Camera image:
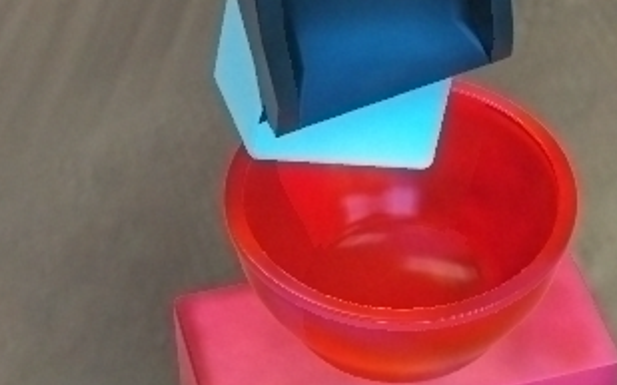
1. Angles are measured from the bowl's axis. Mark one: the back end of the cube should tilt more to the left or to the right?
left
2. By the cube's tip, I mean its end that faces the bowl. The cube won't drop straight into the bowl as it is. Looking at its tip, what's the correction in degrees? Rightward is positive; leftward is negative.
+11°
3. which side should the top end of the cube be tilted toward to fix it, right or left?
left
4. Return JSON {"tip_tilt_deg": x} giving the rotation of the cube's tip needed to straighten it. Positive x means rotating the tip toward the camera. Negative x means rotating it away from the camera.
{"tip_tilt_deg": -19}
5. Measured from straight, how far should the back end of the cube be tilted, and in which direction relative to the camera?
19°, toward the camera
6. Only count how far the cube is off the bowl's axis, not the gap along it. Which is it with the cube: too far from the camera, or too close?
Too close to the camera, 2.3 mm.
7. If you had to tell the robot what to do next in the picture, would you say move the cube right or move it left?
I'd say move it right.
